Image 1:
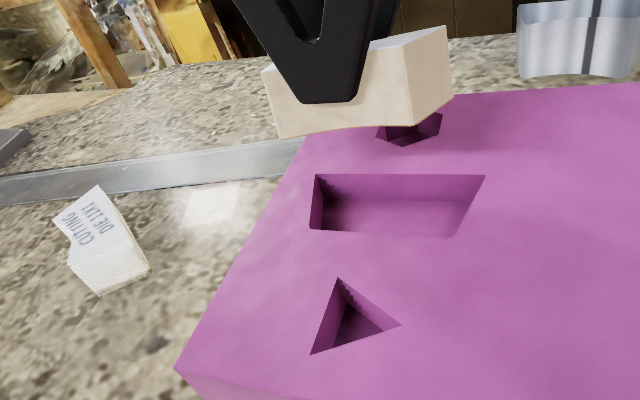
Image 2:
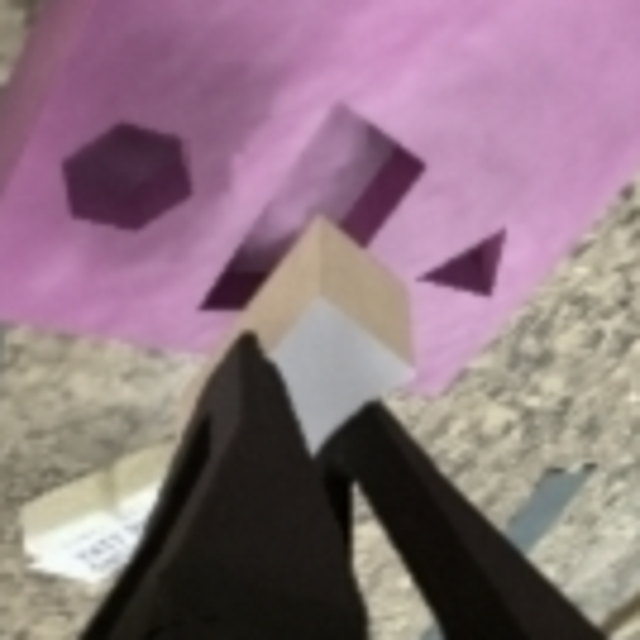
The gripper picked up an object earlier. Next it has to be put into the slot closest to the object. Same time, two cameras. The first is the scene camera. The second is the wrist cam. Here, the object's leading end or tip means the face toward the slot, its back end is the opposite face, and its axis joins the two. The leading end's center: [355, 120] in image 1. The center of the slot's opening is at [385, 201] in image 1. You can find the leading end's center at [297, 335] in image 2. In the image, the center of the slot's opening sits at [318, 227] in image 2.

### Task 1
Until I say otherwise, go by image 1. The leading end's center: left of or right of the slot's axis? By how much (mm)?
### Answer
left, 2.9 mm
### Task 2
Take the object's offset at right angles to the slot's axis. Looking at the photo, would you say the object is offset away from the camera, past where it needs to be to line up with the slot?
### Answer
Yes
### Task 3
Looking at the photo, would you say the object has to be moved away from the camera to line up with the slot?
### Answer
No
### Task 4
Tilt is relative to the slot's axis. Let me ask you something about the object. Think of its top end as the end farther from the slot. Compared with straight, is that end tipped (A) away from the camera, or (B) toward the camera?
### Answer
A
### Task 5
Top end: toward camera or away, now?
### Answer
away
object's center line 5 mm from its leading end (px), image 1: [351, 102]
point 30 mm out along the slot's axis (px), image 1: [364, 109]
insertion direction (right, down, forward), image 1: [0.26, 0.73, 0.63]
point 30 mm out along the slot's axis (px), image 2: [367, 352]
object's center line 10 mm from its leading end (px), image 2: [297, 380]
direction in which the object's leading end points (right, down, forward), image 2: [0.02, -0.71, 0.70]
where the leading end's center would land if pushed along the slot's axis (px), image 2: [266, 242]
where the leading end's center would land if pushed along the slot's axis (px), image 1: [370, 183]
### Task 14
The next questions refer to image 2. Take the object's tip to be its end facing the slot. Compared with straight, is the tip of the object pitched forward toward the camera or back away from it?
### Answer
The tip is pitched back away from the camera.
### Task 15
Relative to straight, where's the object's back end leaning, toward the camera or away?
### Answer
It's leaning toward the camera.
